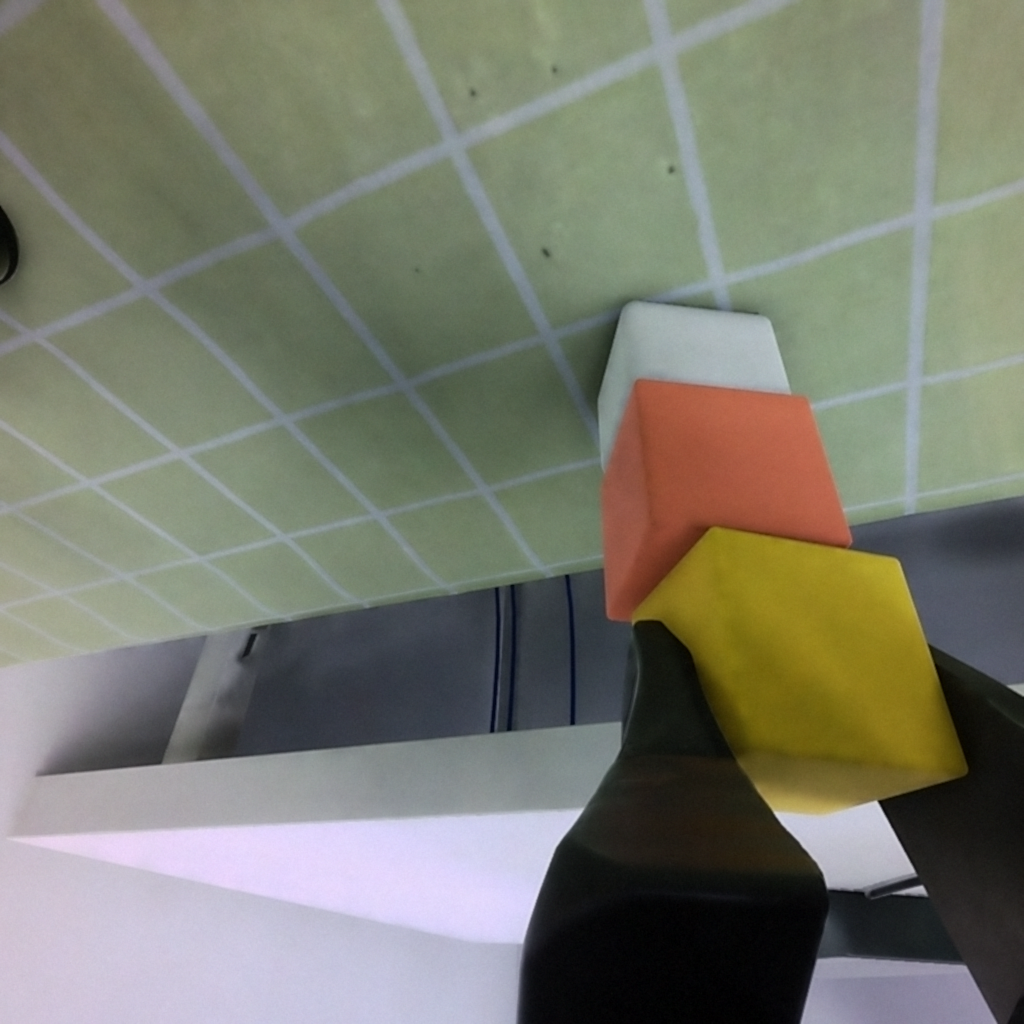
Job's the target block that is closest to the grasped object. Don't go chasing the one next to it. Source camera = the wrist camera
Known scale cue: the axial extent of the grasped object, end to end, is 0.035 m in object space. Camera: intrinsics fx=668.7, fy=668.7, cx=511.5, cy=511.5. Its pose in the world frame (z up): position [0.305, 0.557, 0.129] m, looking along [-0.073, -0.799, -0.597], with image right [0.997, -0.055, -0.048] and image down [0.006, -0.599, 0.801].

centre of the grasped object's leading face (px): (753, 586)
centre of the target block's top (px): (718, 586)
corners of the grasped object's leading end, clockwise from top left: (711, 523), (900, 556), (785, 635), (629, 612)
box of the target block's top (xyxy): [605, 522, 857, 636]
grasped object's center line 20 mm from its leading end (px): (773, 694)
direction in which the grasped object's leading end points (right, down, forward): [0.03, -0.83, 0.56]
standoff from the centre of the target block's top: 1.2 mm
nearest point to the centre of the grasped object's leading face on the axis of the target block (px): (719, 592)
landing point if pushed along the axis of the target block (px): (752, 581)
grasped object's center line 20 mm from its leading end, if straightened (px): (773, 692)
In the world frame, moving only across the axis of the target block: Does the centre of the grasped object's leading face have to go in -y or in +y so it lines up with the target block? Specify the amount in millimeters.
-y, 2.1 mm
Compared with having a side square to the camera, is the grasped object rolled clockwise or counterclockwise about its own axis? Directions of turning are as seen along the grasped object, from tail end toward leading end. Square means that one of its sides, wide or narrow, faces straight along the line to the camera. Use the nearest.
clockwise
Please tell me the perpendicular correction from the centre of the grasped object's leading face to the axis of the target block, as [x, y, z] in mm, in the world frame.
[-5.7, -2.1, 0.0]
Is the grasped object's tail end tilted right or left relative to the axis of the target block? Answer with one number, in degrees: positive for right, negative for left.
0
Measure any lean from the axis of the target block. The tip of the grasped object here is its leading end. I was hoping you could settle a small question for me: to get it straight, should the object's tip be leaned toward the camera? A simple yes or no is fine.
No
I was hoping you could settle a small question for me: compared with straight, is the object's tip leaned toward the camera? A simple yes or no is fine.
Yes
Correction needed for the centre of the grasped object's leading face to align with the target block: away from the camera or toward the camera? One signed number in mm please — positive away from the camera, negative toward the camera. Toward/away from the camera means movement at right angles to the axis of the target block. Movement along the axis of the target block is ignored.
0.4
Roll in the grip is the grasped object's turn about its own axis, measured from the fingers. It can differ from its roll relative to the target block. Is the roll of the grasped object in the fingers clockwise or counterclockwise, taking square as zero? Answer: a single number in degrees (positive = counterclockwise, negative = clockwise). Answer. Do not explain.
-13
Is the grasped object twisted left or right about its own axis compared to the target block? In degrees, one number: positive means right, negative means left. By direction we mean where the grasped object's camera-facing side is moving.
9
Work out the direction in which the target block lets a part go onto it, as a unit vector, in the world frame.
[0.00, 0.00, -1.00]
